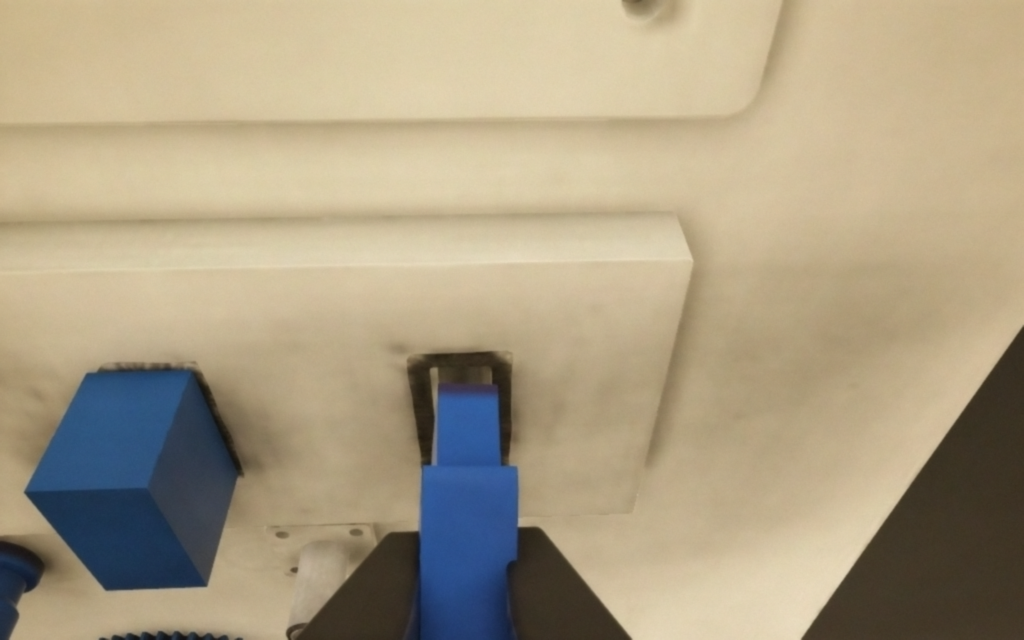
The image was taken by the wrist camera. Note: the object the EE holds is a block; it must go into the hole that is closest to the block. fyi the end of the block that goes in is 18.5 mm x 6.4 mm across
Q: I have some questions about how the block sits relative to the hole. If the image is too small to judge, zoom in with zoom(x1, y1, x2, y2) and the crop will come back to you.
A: zoom(190, 120, 710, 640)
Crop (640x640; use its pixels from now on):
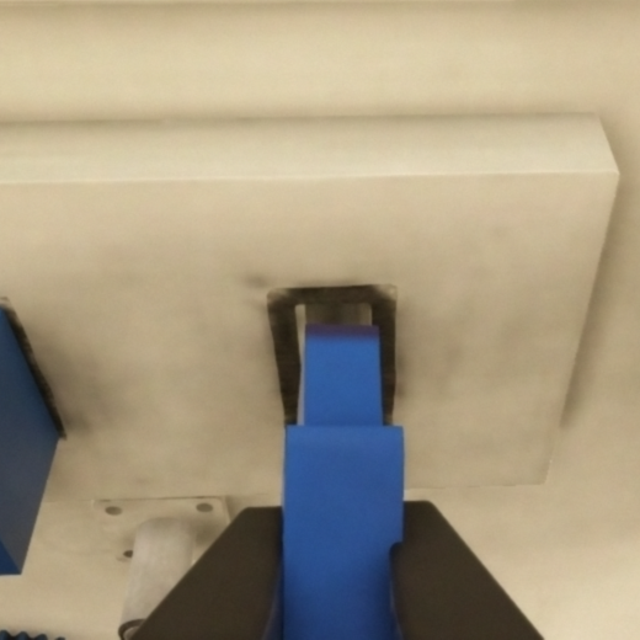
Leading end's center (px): [334, 371]
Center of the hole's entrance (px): [336, 367]
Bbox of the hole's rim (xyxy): [293, 302, 373, 423]
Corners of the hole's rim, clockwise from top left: [293, 304], [372, 302], [373, 421], [305, 423]
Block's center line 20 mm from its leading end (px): [336, 590]
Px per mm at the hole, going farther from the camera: 6.1
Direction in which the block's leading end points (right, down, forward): [-0.05, -0.83, 0.56]
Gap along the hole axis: 4 mm
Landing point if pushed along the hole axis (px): [334, 338]

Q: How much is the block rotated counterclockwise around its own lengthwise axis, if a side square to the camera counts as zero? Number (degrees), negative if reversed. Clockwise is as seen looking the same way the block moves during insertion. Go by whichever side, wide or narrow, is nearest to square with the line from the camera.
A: -4

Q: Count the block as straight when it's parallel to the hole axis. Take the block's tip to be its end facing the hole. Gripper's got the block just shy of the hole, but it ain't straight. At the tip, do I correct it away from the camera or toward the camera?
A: Away

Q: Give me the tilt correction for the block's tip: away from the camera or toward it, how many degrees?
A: Away from the camera, 12°

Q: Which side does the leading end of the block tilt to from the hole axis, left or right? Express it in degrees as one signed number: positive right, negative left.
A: -1

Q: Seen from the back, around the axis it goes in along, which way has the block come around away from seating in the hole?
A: Clockwise

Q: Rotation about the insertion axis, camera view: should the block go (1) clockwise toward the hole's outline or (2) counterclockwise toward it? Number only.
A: 2

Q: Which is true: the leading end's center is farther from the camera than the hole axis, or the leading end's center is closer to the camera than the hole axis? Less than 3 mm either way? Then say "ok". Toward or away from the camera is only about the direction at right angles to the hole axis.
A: Closer

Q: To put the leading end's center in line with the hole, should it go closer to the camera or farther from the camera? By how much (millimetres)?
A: Farther, 5 mm

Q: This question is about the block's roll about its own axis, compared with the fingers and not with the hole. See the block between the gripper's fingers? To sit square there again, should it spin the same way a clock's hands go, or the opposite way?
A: It should spin the opposite way to a clock's hands, by 6°.
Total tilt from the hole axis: 12 degrees
